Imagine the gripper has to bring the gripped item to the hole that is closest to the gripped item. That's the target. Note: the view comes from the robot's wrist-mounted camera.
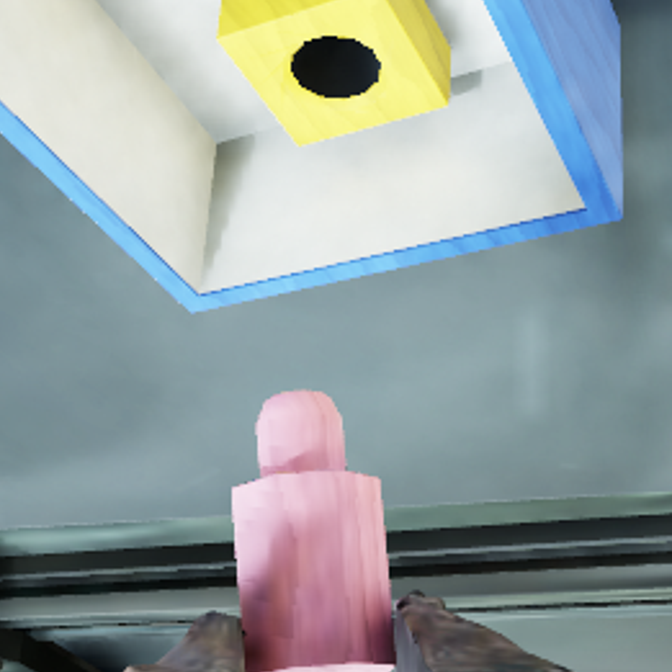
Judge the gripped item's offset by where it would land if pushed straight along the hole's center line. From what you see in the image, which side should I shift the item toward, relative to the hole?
The right

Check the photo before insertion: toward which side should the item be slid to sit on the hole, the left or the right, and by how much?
The right, 1 mm

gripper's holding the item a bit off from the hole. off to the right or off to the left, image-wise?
to the left

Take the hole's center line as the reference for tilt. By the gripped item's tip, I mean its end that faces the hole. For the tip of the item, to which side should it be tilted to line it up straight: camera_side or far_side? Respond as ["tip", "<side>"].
["tip", "far_side"]

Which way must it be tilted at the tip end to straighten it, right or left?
right

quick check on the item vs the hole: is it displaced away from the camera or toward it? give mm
away from the camera, 8 mm
